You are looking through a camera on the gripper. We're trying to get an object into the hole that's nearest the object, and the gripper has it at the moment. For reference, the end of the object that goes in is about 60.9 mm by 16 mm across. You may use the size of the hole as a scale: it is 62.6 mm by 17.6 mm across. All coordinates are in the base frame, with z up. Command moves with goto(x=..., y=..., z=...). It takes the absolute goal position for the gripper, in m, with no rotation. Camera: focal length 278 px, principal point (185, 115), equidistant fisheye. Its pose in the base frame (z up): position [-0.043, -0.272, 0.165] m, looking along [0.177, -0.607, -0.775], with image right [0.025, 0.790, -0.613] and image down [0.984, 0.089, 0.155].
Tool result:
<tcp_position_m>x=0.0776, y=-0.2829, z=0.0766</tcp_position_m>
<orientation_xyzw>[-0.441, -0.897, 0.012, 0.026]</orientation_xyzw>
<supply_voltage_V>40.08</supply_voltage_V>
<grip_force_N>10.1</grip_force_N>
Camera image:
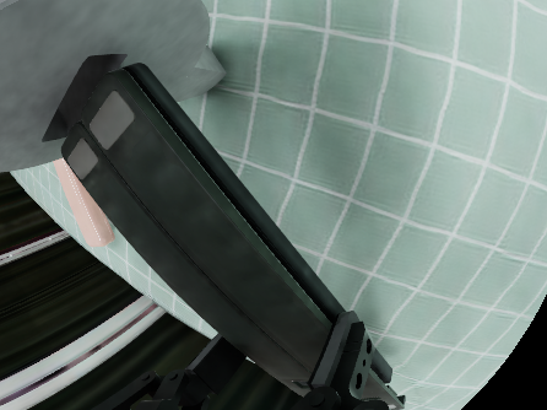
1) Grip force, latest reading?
10.1 N

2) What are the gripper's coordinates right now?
x=0.0776, y=-0.2829, z=0.0766

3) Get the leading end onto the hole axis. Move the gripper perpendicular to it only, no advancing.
goto(x=0.0809, y=-0.2873, z=0.0785)

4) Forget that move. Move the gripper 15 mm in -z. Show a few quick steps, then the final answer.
Now at x=0.0776, y=-0.2829, z=0.0766
Move by x=0.0000, y=0.0000, z=-0.0150
x: 0.0776 + 0.0000 = 0.0776
y: -0.2829 + 0.0000 = -0.2829
z: 0.0766 - 0.0150 = 0.0616
Answer: goto(x=0.0776, y=-0.2829, z=0.0616)
